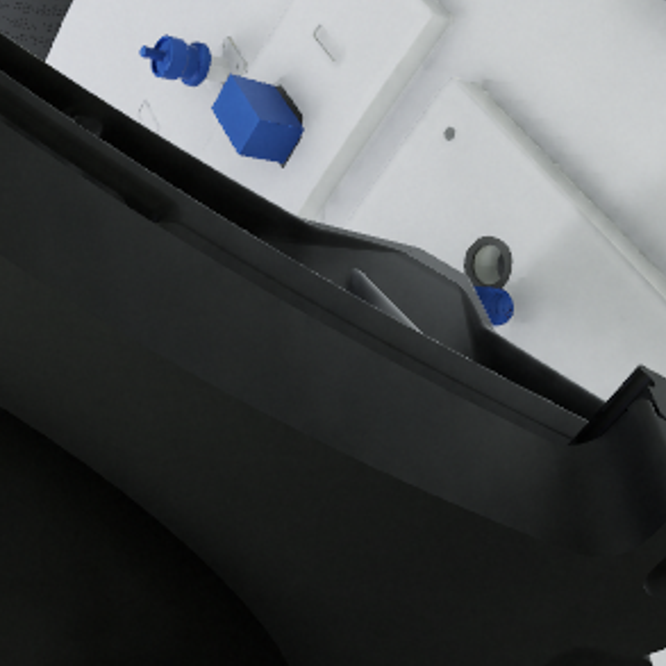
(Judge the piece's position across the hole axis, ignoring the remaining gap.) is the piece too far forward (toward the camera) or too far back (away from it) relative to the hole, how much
too far forward, 5 mm
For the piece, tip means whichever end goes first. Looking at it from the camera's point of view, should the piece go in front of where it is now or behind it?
behind
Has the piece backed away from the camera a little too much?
No
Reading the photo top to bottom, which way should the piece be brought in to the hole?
Toward the top
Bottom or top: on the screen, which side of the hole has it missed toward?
bottom
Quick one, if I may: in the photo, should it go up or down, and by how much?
Up, 9 mm
